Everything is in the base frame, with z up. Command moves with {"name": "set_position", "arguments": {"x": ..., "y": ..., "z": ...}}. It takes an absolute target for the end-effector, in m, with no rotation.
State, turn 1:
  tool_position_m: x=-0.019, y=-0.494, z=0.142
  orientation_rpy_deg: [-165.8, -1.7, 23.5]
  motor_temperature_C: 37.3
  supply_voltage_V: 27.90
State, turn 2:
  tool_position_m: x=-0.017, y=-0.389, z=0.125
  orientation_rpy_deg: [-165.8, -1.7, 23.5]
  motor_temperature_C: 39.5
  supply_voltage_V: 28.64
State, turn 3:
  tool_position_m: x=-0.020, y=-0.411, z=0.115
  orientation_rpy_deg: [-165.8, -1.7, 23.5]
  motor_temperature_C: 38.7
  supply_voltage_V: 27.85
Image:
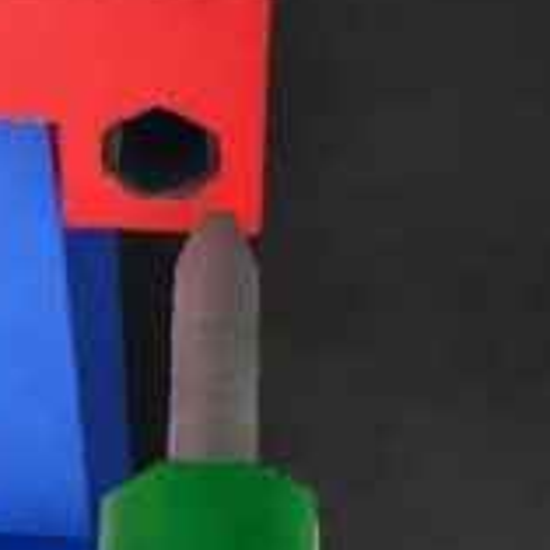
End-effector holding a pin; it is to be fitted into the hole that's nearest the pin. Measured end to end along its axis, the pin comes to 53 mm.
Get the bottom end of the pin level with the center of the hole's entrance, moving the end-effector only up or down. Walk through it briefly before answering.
Now at x=-0.020, y=-0.411, z=0.115
Move by x=0.000, y=0.000, z=-0.009
x: -0.020 + 0.000 = -0.020
y: -0.411 + 0.000 = -0.411
z: 0.115 - 0.009 = 0.106
So: {"name": "set_position", "arguments": {"x": -0.020, "y": -0.411, "z": 0.106}}

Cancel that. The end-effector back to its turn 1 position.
{"name": "set_position", "arguments": {"x": -0.019, "y": -0.494, "z": 0.142}}
